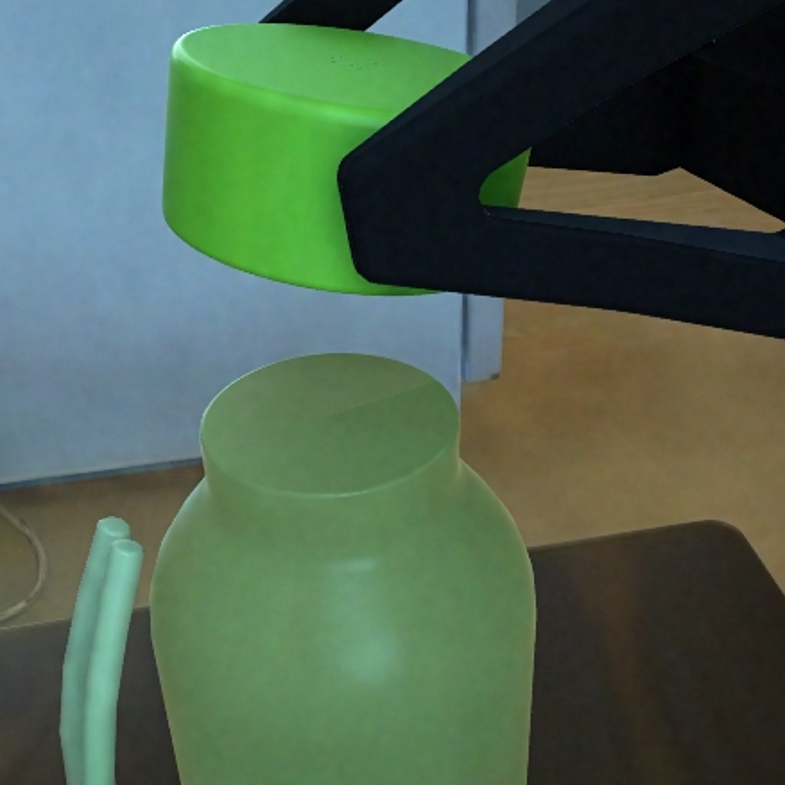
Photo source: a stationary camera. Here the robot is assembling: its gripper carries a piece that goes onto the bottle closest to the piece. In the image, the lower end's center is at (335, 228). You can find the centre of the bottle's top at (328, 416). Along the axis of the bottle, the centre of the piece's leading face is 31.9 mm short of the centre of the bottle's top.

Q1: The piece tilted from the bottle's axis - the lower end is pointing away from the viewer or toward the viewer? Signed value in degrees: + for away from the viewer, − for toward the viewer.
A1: -5
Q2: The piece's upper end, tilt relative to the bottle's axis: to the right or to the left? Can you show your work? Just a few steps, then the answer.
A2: Lower end at (335, 228)
20 mm back along its center line: (355, 79)
If it were straight, that would be at (327, 81)
The difference has a component of 29.1 px to the right
At about 7.74 px/mm, that's 29.1 / 7.74 = 3.8 mm
Its upper end leans asin(3.8 / 20) = 11° that way, so its lower end points to the left
Answer: Right
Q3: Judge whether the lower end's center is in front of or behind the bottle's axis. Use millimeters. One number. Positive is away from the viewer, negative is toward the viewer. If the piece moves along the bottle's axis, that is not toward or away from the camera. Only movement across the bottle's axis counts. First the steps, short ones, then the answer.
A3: Lower end at (335, 228), bottle at (328, 416)
Gap along the axis ≈ 31.9 mm
Pushed straight on, it lands at (346, 420)
Its miss has a component of 5.7 px toward the viewer
Scale that way ≈ 3.47 px/mm
Offset = 5.7 / 3.47 = 1.6 mm
Answer: -1.6
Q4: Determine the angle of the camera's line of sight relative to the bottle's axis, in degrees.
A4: 57
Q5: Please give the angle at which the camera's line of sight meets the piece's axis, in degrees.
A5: 71
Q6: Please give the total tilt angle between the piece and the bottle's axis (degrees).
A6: 12
